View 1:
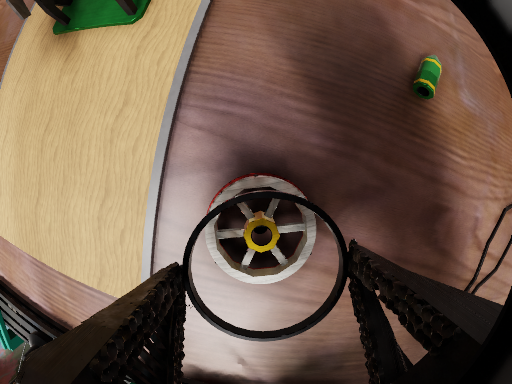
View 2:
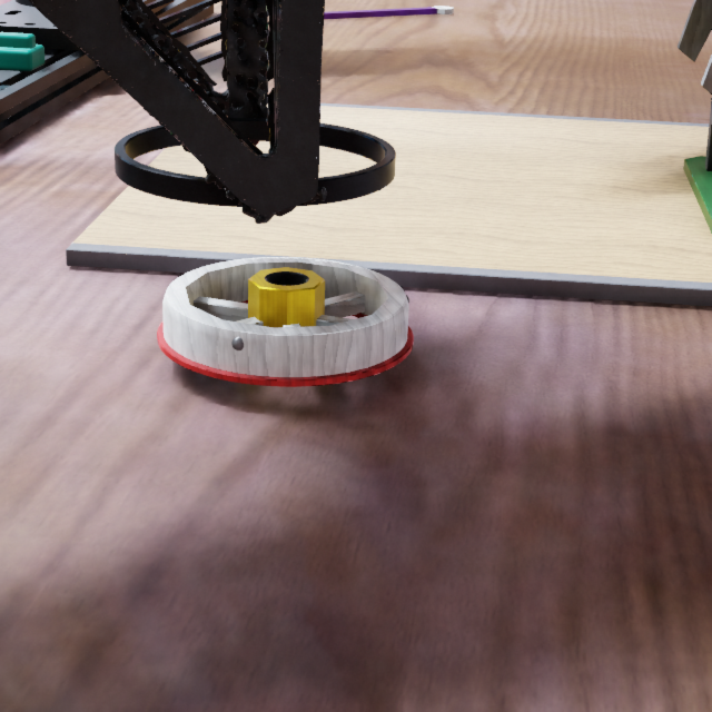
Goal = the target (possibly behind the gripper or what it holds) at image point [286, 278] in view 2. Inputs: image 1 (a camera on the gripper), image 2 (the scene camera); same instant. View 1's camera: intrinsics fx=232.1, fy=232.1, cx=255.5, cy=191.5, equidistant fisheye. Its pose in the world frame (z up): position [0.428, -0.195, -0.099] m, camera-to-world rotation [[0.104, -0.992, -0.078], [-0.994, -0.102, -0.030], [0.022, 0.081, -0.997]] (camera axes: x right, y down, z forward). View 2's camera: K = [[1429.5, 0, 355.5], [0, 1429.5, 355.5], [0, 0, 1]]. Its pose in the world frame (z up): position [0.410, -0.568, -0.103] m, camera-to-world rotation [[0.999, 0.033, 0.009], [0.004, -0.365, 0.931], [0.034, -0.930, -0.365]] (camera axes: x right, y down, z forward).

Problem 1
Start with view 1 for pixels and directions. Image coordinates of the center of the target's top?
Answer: (261, 236)
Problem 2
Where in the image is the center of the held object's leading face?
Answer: (266, 272)
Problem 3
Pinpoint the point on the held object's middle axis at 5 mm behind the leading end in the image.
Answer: (267, 276)
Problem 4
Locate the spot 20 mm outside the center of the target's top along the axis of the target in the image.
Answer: (263, 247)
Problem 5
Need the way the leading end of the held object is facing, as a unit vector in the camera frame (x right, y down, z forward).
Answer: [-0.02, -0.08, 1.00]
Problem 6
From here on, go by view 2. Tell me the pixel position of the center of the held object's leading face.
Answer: (255, 170)
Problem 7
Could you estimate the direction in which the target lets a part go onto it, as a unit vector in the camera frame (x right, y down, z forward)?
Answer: [-0.03, 0.93, 0.36]
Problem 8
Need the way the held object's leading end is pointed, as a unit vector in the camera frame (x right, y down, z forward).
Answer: [-0.03, 0.93, 0.36]
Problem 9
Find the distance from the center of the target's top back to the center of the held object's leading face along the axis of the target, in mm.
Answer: 29.7
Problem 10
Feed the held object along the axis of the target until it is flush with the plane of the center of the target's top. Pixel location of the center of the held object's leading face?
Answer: (254, 279)
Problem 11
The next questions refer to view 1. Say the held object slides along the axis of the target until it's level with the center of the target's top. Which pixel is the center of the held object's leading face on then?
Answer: (262, 250)
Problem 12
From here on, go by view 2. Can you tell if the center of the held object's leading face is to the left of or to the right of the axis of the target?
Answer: left
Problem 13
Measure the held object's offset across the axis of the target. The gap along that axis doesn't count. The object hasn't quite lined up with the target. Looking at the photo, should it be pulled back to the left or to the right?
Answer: It should be pulled back to the right.
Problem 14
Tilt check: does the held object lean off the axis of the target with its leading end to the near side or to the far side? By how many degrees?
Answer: 0.0 deg
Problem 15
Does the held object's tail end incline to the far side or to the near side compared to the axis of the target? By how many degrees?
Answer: 0.0 deg
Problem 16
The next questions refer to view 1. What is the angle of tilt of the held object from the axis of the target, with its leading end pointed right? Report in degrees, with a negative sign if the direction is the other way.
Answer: 0.1
